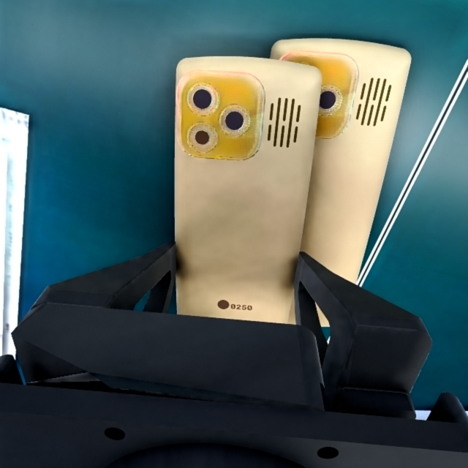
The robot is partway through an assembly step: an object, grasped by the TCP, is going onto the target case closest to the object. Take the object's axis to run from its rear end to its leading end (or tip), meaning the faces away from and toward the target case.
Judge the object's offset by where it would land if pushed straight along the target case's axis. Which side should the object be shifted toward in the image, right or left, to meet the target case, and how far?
Right, 33.7 mm
